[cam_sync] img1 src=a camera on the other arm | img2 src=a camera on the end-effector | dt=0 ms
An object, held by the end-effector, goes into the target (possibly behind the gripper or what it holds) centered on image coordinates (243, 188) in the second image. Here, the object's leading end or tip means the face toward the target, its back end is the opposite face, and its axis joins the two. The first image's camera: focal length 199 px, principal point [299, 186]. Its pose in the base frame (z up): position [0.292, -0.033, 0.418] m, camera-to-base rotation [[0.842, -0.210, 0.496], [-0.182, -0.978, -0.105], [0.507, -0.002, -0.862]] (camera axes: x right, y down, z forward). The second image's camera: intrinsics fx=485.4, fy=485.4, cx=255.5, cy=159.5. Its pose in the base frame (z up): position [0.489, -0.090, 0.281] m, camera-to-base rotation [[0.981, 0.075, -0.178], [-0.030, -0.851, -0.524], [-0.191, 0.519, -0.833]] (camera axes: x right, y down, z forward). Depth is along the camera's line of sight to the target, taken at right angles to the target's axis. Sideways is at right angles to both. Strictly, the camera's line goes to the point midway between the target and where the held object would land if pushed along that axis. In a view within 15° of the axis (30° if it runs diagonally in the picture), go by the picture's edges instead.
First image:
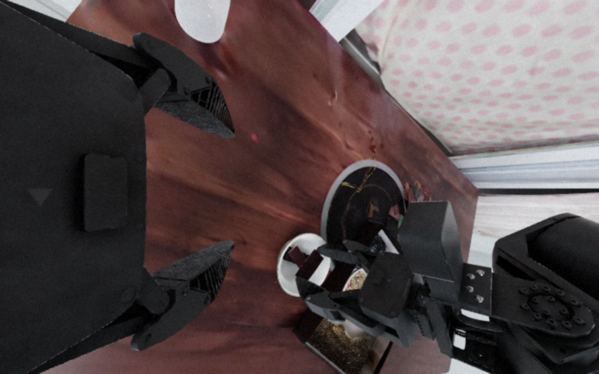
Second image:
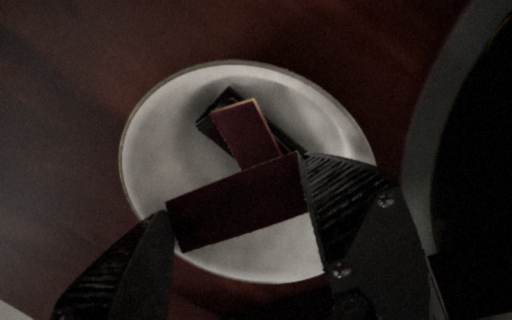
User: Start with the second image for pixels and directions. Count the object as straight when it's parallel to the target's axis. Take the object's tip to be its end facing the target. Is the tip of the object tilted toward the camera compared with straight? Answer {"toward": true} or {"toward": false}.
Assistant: {"toward": false}
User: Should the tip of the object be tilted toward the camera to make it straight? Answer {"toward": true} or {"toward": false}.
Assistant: {"toward": true}
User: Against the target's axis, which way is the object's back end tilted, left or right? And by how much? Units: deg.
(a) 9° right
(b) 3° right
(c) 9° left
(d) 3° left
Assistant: c
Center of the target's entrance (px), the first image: [305, 264]
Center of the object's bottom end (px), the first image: [309, 266]
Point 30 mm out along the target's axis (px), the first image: [315, 270]
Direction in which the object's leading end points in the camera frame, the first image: [-0.36, 0.45, 0.82]
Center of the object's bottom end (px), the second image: [239, 204]
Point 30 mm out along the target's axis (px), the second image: [225, 234]
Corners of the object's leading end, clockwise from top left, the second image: [164, 200], [298, 150], [319, 208], [184, 254]
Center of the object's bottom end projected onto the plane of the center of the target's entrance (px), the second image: [245, 189]
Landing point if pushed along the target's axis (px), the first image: [306, 264]
